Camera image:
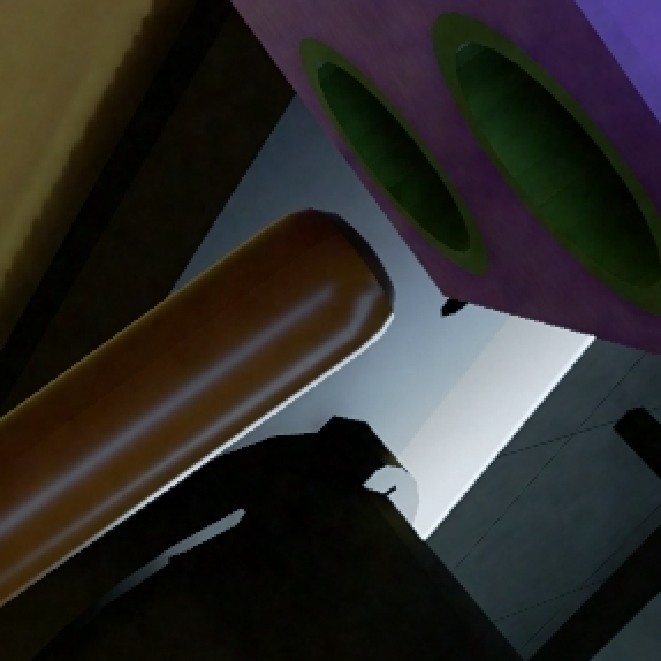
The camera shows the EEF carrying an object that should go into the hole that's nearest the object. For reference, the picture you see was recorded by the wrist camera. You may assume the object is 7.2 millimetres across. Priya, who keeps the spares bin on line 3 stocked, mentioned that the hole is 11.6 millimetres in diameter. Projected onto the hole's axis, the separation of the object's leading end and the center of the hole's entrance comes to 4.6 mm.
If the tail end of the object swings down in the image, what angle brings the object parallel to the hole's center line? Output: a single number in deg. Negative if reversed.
0.9

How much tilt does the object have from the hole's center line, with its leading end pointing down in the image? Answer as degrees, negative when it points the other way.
0.9

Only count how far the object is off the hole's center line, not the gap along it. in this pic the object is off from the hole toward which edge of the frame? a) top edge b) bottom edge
b

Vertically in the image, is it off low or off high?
Low

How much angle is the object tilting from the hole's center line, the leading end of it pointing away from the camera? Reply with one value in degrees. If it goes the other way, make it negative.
-0.5

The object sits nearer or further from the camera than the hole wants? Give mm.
Nearer, 5.8 mm.

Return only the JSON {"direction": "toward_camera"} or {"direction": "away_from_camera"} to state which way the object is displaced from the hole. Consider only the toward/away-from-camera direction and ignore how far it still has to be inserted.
{"direction": "toward_camera"}
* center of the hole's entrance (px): (391,157)
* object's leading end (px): (368,250)
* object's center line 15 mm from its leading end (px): (102,440)
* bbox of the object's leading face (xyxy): [323, 191, 414, 309]
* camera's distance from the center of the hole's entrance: 10.3 cm
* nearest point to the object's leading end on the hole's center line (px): (314,214)
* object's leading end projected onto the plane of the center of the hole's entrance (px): (451,188)
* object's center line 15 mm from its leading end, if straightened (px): (105,444)
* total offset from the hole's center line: 6.5 mm
